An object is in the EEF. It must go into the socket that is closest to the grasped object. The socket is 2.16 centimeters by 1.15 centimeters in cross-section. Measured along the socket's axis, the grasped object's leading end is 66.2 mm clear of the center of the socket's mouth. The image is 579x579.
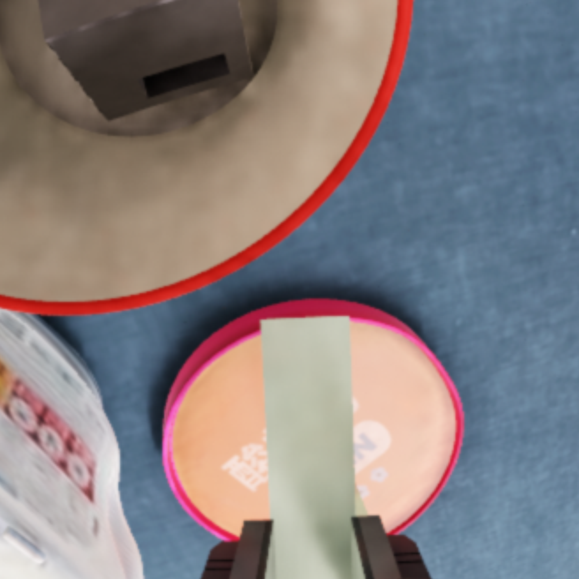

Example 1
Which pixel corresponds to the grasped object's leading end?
[305, 317]

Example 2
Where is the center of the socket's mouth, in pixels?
[184, 76]

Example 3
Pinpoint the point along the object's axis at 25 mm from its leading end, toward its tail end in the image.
[310, 427]

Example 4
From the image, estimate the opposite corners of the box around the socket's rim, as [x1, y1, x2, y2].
[137, 53, 230, 98]

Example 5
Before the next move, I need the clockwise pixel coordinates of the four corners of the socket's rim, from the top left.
[137, 79], [224, 53], [230, 73], [147, 98]

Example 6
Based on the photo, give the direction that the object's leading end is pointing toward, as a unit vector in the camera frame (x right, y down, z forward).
[-0.04, -0.99, -0.14]

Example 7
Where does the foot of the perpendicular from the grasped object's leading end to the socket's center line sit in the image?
[252, 332]

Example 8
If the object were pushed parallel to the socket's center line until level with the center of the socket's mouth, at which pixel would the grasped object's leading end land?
[233, 61]

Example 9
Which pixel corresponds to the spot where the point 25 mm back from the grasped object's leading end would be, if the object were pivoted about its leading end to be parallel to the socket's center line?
[335, 425]

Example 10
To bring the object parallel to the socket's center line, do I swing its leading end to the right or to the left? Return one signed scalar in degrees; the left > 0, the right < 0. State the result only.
13

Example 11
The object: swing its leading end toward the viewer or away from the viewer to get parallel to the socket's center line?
away

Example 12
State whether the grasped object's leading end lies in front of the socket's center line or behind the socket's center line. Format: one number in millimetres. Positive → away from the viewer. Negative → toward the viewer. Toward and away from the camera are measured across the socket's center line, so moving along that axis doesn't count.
-0.7
